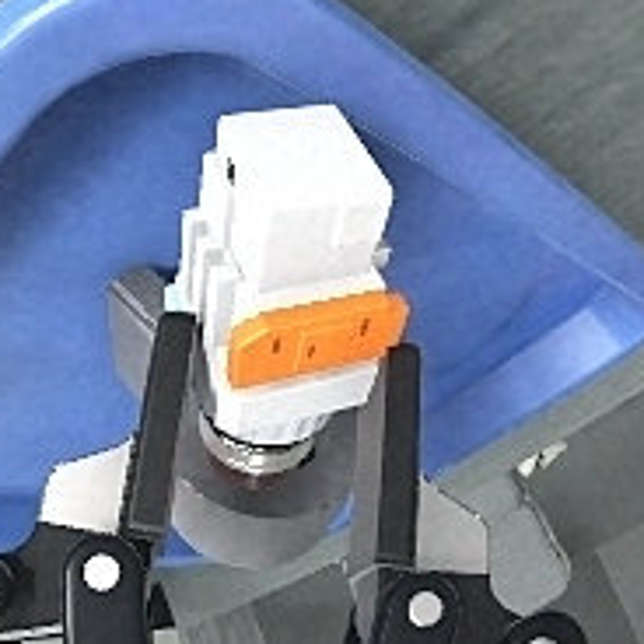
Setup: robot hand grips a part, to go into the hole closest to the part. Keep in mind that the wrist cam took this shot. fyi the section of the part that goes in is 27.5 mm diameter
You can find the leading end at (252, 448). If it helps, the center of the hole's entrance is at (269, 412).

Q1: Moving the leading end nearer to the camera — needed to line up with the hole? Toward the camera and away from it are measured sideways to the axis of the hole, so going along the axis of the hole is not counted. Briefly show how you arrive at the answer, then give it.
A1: Leading end at (252, 448), hole at (269, 412)
Gap along the axis ≈ 1.7 mm
Pushed straight in, it lands at (252, 451)
Its miss has a component of 41.9 px nearer to the camera
Scale that way ≈ 4.11 px/mm
Offset = 41.9 / 4.11 = 10.2 mm
Final answer: No
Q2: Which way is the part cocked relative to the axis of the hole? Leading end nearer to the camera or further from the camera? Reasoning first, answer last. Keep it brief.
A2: If it were straight, the part would be seen about 22° from end-on
It's seen about 31° from end-on
Its rear end leans 31 - 22 = 9° further from the camera, so its leading end points nearer to the camera
Final answer: Nearer
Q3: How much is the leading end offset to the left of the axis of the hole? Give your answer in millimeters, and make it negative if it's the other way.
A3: 1.6
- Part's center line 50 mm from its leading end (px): (282, 296)
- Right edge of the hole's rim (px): (332, 428)
